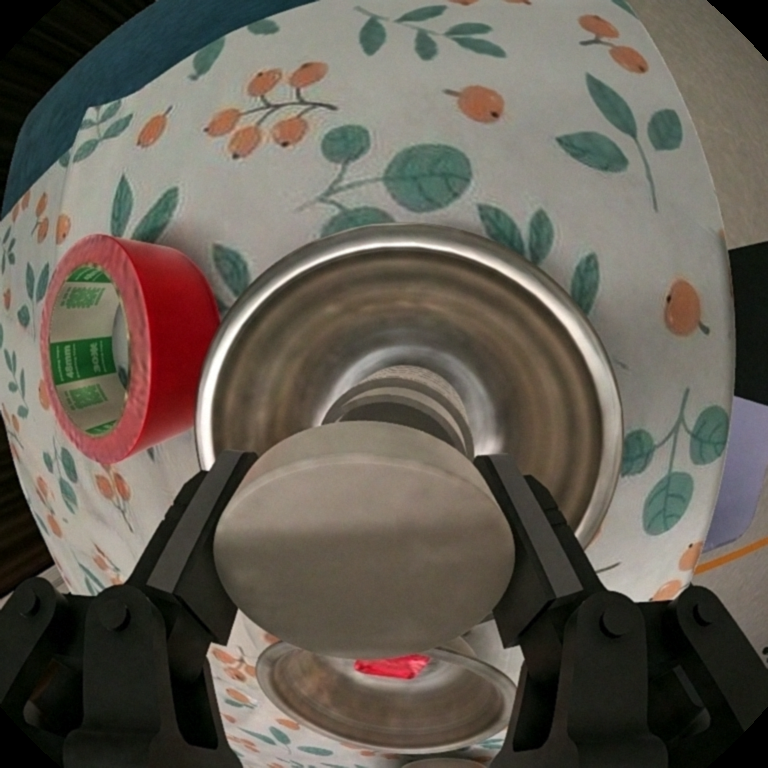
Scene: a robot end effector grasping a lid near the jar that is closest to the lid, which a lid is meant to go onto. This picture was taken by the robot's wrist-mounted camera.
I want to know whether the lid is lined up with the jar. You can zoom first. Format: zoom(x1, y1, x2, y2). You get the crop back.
zoom(210, 320, 610, 720)
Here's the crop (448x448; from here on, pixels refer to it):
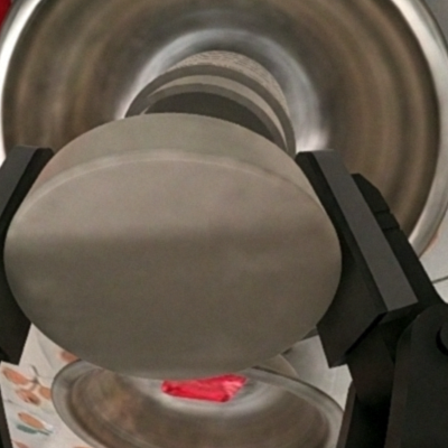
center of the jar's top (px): (198, 172)
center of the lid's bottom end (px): (172, 249)
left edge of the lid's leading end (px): (28, 208)
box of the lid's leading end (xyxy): [27, 111, 319, 334]
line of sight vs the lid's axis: 42°
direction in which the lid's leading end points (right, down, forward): [-0.03, -0.27, 0.96]
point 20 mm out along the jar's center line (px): (182, 213)
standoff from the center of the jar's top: 29.4 mm
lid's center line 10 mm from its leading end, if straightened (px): (158, 286)
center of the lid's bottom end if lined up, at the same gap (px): (171, 240)
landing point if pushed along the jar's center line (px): (199, 179)

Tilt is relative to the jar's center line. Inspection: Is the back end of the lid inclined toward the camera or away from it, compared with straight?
The back end is inclined 3° away from the camera.

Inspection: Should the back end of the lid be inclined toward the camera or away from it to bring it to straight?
The back end should be inclined 3° toward the camera.

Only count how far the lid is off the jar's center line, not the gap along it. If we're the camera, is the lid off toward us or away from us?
away from us

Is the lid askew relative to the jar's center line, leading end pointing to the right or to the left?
left

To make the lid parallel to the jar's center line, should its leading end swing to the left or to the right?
right
